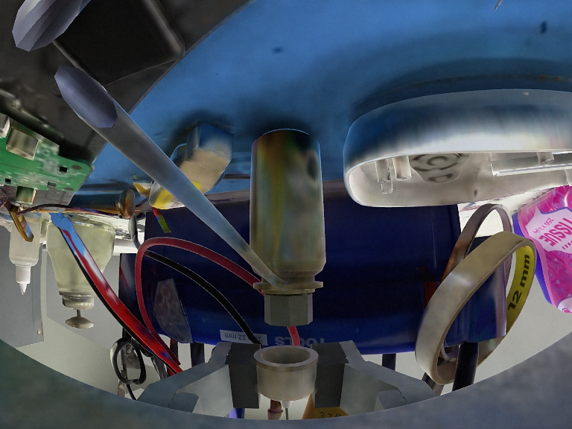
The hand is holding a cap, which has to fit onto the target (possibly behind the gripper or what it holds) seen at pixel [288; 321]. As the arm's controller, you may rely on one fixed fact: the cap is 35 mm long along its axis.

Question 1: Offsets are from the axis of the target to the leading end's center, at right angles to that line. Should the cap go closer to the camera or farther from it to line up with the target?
Closer
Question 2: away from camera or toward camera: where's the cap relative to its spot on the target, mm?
away from camera, 3.0 mm
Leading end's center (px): (286, 354)
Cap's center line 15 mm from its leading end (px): (286, 395)
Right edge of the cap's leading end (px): (318, 354)
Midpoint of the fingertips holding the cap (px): (285, 358)
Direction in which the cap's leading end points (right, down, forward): [0.00, -0.98, 0.19]
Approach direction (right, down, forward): [-0.02, -0.97, 0.22]
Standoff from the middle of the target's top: 11.3 mm
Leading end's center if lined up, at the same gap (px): (289, 357)
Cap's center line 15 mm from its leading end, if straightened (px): (286, 396)
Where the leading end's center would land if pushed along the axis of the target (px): (285, 319)
